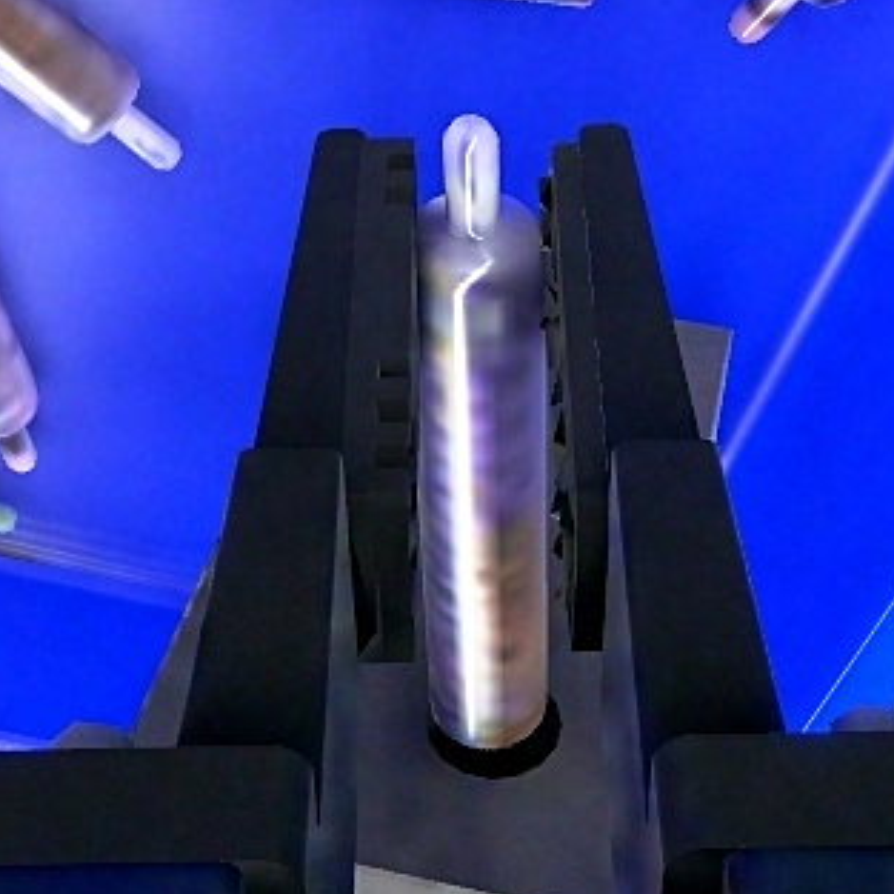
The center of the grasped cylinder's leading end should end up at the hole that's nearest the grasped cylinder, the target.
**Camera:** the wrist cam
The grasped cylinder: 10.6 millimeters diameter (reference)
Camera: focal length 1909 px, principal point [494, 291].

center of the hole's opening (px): [493, 721]
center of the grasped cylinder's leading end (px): [488, 706]
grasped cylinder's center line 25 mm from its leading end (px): [482, 517]
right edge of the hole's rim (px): [562, 726]
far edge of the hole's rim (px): [496, 667]
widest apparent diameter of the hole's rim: 138 px
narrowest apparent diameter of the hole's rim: 110 px
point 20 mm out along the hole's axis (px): [502, 577]
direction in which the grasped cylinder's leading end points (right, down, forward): [0.02, 0.78, 0.63]
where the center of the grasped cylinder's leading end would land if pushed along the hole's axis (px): [488, 716]
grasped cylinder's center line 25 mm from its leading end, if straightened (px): [500, 520]
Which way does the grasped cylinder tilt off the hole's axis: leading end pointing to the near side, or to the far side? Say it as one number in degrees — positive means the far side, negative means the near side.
-0.6
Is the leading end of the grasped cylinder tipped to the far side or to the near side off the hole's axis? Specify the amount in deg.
0.6° to the near side
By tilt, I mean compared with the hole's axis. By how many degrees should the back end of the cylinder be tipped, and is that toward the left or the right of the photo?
3.6°, toward the right.
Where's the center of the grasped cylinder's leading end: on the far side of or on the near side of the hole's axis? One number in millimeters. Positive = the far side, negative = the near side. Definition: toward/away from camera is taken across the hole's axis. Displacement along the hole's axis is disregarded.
+1
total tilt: 3.6°
